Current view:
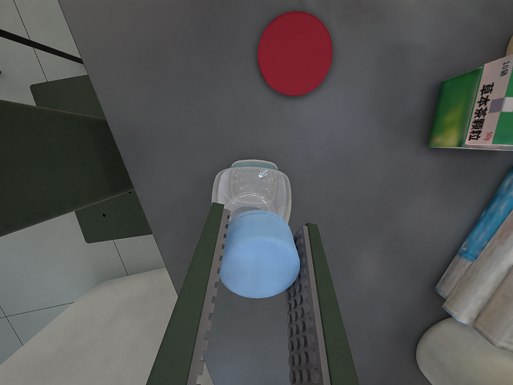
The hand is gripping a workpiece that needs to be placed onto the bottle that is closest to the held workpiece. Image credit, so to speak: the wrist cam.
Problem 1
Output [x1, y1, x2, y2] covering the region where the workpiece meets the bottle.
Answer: [180, 160, 320, 300]
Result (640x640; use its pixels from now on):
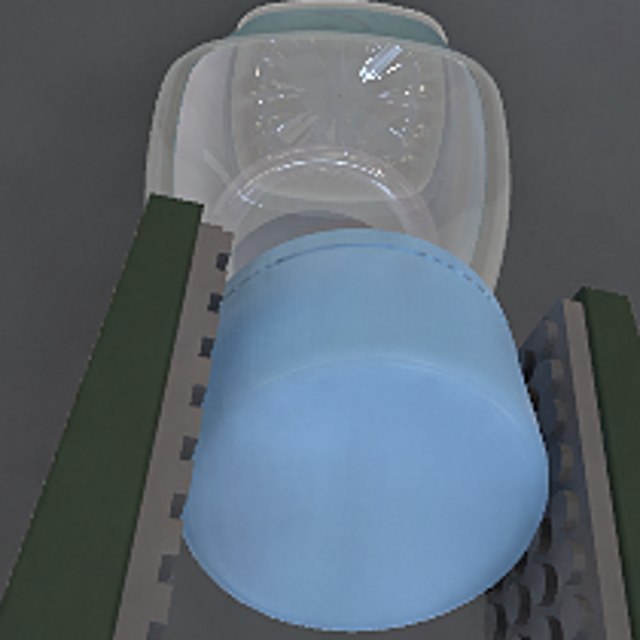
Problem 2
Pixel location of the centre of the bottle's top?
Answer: [320, 262]
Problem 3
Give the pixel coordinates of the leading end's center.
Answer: [352, 363]
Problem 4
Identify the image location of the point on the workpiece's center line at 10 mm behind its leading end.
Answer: [358, 434]
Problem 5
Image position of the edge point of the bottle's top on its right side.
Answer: [441, 269]
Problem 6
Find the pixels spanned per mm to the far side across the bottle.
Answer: 6.8
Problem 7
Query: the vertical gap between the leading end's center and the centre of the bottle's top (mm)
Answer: 38
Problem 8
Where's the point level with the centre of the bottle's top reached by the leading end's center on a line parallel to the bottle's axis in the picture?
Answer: [353, 243]
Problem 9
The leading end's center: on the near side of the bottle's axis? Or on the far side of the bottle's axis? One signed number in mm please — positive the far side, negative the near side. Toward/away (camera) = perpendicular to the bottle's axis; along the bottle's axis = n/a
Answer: -3
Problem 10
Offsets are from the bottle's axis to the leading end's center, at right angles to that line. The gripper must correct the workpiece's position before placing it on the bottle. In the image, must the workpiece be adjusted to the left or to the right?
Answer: To the left
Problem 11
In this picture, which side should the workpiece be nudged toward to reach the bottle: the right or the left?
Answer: It should be nudged toward the left.
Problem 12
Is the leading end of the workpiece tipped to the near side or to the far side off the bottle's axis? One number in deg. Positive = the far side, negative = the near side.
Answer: -13
